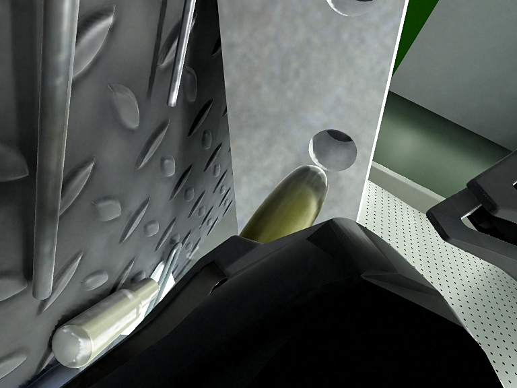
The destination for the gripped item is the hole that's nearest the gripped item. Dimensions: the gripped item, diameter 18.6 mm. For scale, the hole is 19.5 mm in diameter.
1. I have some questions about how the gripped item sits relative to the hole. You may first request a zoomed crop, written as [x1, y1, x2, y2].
[240, 100, 390, 250]
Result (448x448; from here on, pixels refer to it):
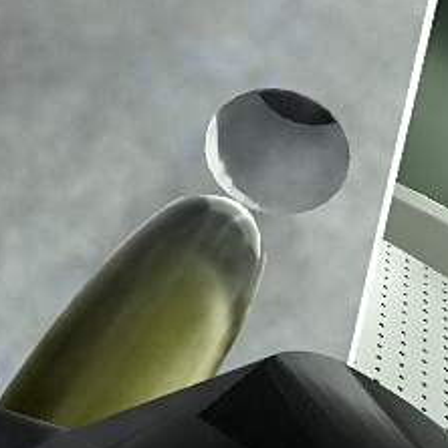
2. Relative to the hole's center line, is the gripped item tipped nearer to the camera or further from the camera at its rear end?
further
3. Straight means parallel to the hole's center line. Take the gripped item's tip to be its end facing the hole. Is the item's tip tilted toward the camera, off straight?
Yes.
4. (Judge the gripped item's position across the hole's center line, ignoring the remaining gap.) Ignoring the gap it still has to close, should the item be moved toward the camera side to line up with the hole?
Yes
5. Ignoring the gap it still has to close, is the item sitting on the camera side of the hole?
No
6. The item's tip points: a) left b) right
b
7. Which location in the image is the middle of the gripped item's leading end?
(222, 226)
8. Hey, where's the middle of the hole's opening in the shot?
(275, 154)
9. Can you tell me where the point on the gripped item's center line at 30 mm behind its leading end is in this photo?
(115, 378)
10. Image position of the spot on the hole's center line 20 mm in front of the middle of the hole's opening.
(239, 236)
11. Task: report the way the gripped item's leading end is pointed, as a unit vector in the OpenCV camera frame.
[0.50, -0.60, 0.62]
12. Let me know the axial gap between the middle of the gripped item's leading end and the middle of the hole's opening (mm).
12.6 mm
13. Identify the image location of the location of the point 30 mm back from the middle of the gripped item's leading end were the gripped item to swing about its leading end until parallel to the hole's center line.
(151, 377)
